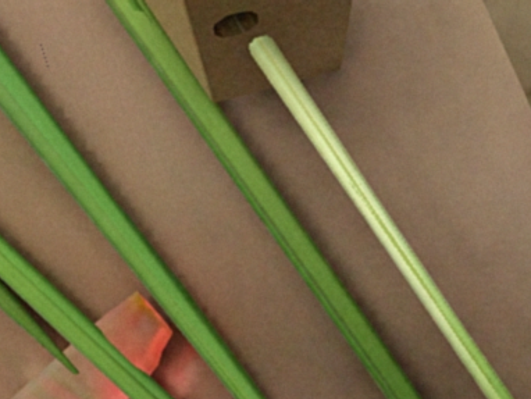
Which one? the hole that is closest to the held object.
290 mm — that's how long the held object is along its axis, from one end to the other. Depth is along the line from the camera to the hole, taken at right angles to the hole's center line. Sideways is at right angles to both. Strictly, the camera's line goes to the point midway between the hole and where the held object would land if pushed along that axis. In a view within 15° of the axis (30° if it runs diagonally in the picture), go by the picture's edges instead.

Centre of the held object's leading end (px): (257, 39)
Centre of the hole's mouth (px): (236, 24)
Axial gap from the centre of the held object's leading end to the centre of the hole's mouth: 3 mm
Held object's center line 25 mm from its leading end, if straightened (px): (348, 191)
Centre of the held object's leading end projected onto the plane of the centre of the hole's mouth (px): (245, 20)

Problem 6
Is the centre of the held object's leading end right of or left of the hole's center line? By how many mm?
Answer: 2 mm right

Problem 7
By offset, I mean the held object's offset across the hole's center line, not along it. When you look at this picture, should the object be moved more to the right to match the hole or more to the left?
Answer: left

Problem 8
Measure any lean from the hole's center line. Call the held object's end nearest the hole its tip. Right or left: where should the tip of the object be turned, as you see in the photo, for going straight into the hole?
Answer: right

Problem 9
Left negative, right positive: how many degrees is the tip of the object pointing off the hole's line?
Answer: -4°

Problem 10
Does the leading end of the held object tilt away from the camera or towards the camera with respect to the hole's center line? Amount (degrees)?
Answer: 14° away

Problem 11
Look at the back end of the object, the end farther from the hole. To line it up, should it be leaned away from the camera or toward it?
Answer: Away
